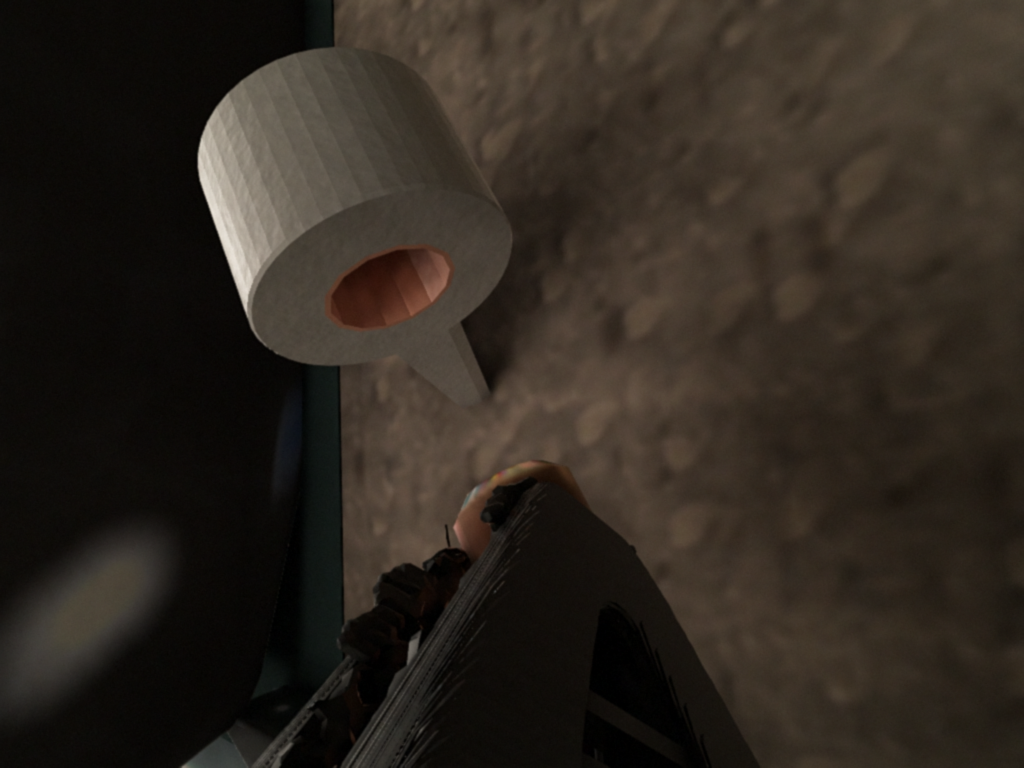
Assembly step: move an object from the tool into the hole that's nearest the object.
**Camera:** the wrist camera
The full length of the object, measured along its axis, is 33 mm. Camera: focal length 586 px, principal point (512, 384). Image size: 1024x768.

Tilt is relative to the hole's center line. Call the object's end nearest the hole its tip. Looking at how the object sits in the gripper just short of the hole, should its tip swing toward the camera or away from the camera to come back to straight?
Its tip should swing 4.8° toward the camera.

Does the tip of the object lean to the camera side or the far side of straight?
It leans to the far side, by 4.8°.

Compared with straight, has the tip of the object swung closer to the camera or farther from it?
farther

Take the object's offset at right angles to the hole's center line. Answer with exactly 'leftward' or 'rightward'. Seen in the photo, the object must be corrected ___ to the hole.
leftward

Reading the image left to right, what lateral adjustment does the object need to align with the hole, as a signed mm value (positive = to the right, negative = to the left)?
-2.9 mm
